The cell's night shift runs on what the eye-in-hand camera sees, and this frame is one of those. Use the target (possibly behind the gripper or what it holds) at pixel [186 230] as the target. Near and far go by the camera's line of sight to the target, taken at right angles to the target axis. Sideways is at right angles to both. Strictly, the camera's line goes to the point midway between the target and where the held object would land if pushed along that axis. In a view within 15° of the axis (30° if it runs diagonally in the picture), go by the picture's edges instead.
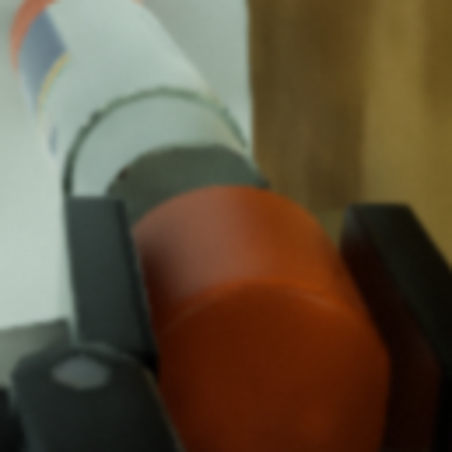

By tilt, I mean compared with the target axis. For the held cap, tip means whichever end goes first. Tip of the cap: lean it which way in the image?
Left
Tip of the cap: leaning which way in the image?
Right
